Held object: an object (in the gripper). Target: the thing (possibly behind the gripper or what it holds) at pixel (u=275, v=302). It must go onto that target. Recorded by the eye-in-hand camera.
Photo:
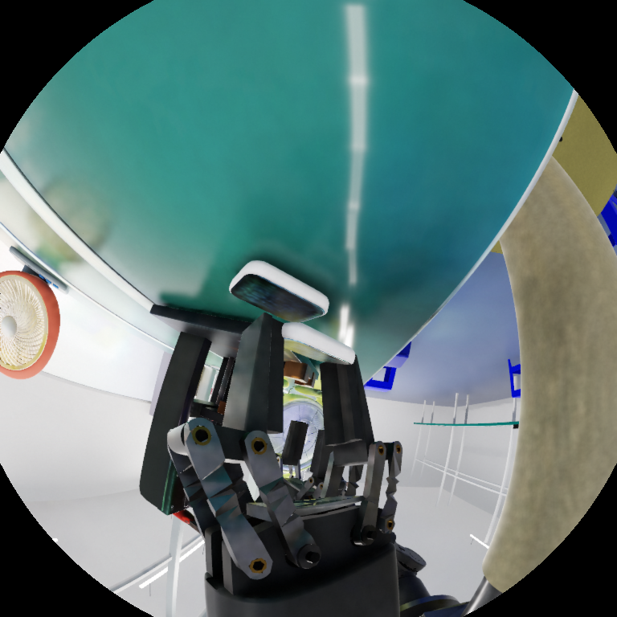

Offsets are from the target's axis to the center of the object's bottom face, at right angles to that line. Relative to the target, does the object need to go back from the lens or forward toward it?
Forward toward the lens, 15.9 mm.
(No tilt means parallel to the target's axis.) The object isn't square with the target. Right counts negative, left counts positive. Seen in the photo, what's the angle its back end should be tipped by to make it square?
-3°
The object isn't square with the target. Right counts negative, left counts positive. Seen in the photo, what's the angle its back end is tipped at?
3°
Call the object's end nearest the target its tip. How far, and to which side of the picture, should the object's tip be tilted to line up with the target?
3° to the left
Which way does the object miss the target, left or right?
right
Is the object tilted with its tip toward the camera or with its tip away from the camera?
It's tilted 6° with its tip toward the camera.
